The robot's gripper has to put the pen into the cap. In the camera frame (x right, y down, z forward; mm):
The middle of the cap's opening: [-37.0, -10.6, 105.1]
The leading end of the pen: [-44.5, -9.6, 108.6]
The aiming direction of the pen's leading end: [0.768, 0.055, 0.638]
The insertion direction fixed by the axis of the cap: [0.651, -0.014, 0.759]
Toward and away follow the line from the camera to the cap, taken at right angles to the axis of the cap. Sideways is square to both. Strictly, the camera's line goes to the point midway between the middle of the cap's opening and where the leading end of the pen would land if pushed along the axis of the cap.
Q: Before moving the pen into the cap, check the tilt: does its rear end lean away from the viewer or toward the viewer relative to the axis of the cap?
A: away
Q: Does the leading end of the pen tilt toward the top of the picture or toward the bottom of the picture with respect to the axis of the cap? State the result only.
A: down
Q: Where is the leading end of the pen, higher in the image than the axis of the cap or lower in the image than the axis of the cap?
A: lower
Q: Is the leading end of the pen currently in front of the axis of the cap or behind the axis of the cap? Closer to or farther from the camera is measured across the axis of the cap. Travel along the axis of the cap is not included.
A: behind
